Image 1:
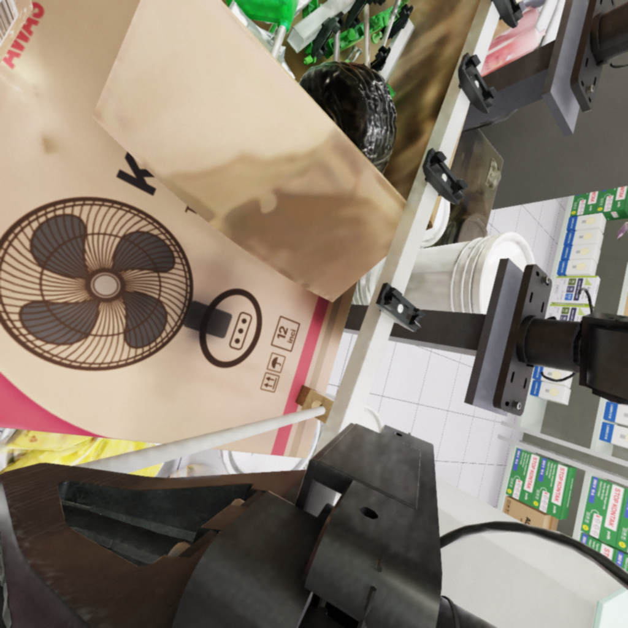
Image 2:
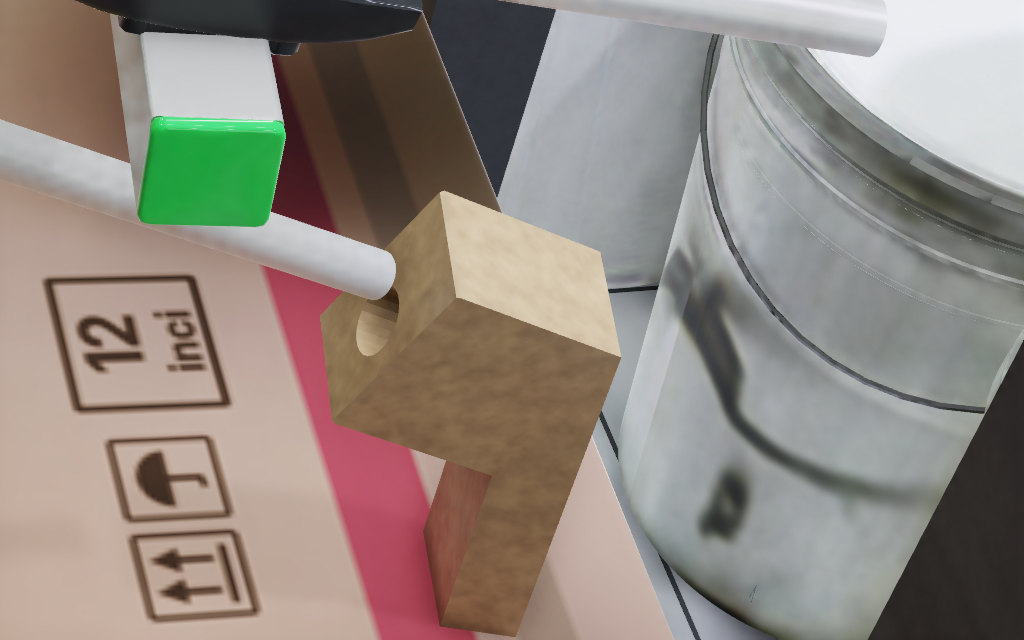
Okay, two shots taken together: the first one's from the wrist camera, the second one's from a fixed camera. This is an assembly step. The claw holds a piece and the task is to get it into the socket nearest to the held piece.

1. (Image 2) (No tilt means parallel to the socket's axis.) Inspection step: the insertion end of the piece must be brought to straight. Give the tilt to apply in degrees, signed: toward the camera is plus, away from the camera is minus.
13°
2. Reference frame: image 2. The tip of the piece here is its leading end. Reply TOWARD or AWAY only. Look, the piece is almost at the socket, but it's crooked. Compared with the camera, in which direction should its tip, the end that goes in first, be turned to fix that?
TOWARD
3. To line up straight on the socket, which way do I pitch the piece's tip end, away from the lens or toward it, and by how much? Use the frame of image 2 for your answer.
Toward the lens, 13°
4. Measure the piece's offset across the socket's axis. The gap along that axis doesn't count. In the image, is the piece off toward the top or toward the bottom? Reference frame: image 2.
Top
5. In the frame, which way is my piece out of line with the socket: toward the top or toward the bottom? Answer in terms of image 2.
top
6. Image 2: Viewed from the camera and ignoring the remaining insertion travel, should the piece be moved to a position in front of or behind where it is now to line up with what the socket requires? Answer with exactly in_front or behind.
behind
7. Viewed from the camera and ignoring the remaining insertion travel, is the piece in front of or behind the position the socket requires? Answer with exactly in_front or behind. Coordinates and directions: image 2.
in_front
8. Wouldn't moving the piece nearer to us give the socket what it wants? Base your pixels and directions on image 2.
No
